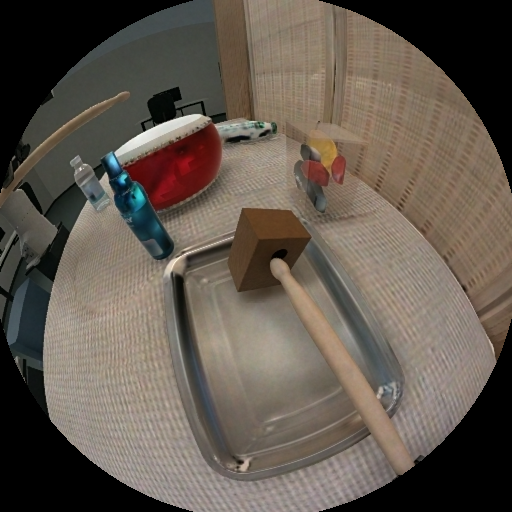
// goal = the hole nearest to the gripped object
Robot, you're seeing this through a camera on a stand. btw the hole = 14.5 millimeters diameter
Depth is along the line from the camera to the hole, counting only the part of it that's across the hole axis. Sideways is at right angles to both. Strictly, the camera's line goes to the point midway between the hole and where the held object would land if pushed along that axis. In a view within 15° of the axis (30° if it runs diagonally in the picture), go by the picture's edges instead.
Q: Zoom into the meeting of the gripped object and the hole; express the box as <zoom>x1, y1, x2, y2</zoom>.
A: <zoom>240, 230, 340, 330</zoom>
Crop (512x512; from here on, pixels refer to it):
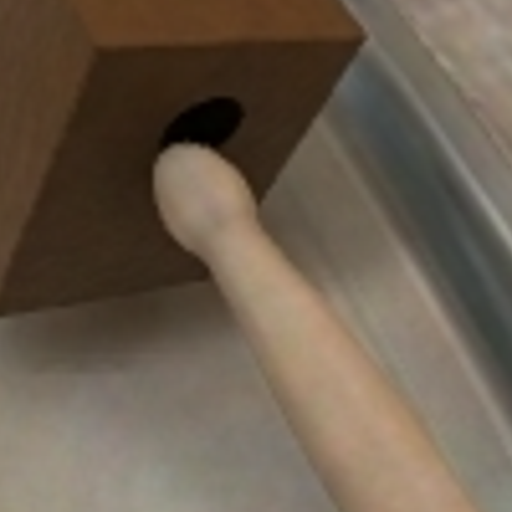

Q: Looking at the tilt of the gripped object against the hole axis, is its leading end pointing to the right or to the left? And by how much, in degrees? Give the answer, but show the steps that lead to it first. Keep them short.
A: Leading end at (170, 152)
50 mm back along its center line: (351, 421)
If it were straight, that would be at (320, 437)
The difference has a component of 34.6 px to the right
At about 7.52 px/mm, that's 34.6 / 7.52 = 4.6 mm
Its rear end leans asin(4.6 / 50) = 5° that way, so its leading end points to the left
=> left, 5°

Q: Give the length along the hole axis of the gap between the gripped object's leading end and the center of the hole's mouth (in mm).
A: 1.7 mm

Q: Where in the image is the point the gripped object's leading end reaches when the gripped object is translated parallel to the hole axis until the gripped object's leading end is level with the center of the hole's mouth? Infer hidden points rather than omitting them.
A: (166, 144)

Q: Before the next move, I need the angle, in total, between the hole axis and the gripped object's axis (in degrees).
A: 6°
